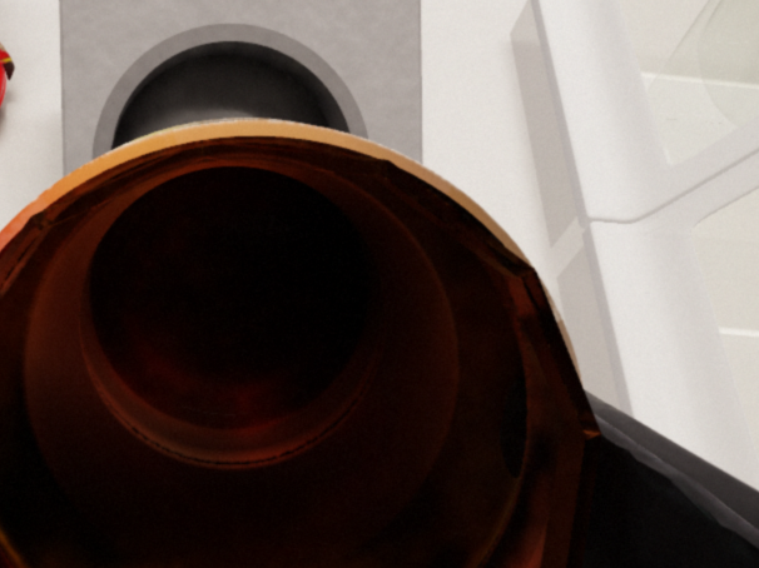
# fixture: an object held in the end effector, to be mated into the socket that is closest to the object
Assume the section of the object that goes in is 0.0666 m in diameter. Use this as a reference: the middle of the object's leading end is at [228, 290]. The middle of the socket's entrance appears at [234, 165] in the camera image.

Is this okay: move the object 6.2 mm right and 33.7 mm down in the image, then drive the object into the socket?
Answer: Not yet. That move goes the wrong way. Swing the object's tail end 7° right and 5° up in the image, pivoting on its leading end. Move the object 6.2 mm right and 33.7 mm up in the image. Then slide it straight in.
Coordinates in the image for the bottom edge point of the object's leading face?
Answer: [228, 415]
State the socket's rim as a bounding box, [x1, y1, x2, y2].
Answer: [109, 41, 354, 289]
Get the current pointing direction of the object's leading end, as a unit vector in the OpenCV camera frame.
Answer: [-0.01, -0.11, 0.99]
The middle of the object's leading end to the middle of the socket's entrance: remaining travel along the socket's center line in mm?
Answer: Hard to tell from nearly end-on: about 15 to 40 mm. A side view would settle it.
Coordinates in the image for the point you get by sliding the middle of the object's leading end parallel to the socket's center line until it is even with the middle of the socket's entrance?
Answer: [212, 285]
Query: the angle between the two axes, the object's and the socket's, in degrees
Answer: 9
